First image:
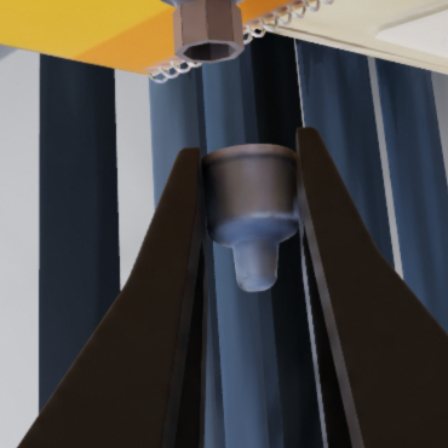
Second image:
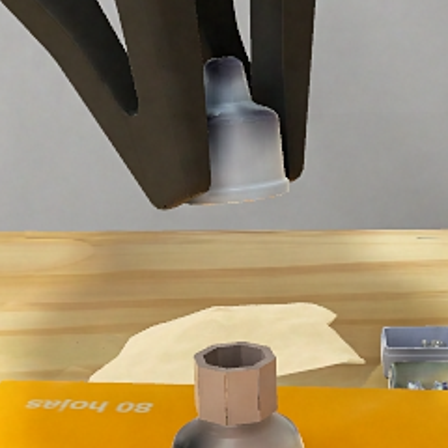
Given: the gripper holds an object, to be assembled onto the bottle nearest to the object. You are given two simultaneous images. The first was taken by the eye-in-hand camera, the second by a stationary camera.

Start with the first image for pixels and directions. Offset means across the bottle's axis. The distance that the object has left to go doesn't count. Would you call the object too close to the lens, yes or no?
Yes

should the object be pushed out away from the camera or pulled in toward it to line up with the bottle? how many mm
pushed out away from the camera, 6.6 mm

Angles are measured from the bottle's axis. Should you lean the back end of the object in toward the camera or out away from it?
away

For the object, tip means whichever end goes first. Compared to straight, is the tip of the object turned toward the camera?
No

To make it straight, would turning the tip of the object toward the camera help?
Yes

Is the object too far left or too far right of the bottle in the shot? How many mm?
Right, 5.5 mm

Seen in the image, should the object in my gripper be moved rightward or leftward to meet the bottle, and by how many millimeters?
Leftward, 5.5 mm
